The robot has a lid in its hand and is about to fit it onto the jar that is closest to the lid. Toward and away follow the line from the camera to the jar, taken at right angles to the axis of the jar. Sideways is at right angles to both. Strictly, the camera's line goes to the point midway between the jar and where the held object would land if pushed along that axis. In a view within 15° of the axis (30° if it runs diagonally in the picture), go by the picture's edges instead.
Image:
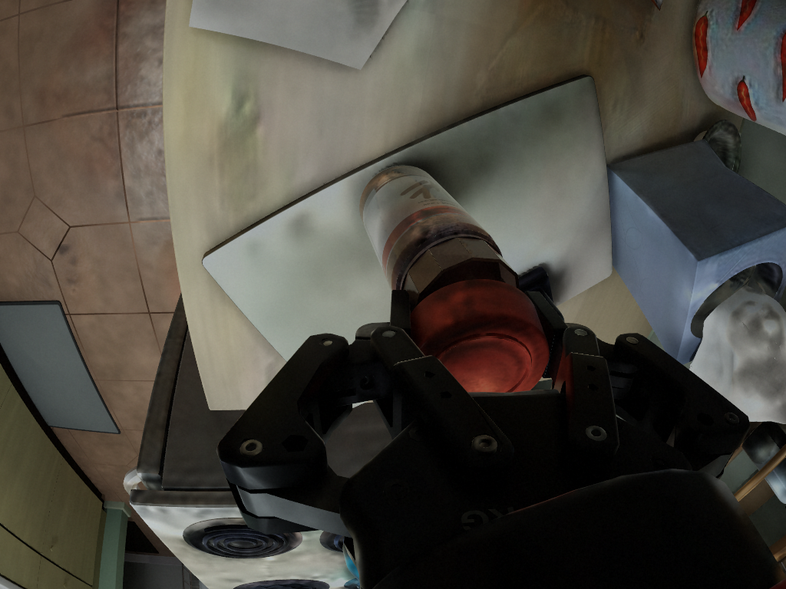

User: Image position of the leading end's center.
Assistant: [471, 335]
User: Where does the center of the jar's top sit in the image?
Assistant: [469, 308]
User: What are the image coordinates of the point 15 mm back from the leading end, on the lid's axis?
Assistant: [477, 362]
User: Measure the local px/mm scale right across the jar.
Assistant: 2.4
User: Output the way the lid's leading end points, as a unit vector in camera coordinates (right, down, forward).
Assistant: [0.00, -0.60, 0.80]
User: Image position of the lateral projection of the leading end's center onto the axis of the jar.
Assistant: [478, 323]
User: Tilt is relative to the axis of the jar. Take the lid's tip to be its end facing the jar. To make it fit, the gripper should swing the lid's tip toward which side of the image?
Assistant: Left
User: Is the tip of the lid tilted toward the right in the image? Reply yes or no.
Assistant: yes
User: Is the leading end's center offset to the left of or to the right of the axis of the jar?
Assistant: left
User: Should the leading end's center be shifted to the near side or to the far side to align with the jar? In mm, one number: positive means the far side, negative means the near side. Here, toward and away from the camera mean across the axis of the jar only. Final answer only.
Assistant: -3.8
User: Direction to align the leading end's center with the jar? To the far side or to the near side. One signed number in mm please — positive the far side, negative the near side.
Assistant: -3.8
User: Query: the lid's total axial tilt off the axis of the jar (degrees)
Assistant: 14
